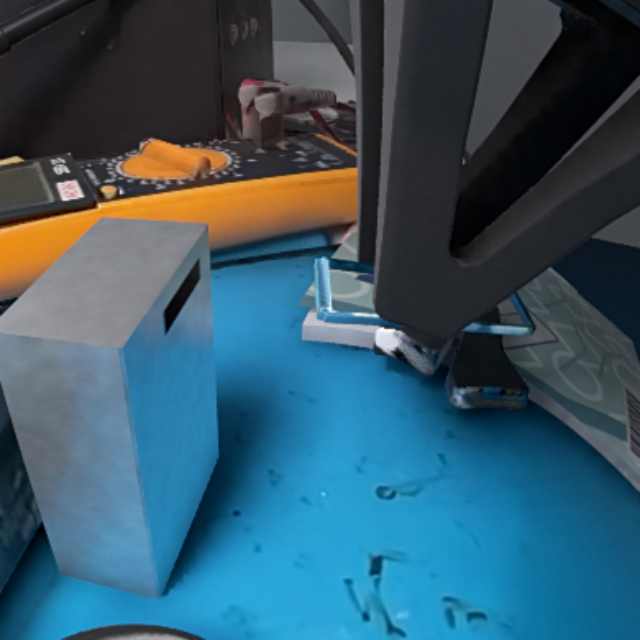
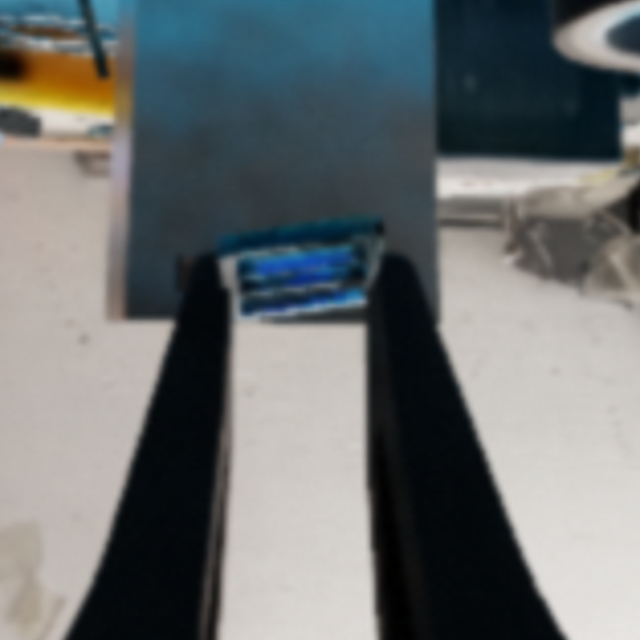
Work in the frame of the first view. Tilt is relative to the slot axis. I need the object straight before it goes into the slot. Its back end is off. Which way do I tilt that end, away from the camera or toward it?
Toward the camera.
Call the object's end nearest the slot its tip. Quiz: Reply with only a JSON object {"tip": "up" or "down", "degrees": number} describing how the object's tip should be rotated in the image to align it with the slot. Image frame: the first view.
{"tip": "down", "degrees": 1.5}
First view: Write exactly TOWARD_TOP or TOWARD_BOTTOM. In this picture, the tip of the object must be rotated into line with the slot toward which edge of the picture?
TOWARD_BOTTOM
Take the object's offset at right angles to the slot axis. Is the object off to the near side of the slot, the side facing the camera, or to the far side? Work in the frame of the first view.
near
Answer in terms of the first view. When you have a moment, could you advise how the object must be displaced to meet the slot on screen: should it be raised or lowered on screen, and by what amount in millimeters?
Lowered, 3.8 mm
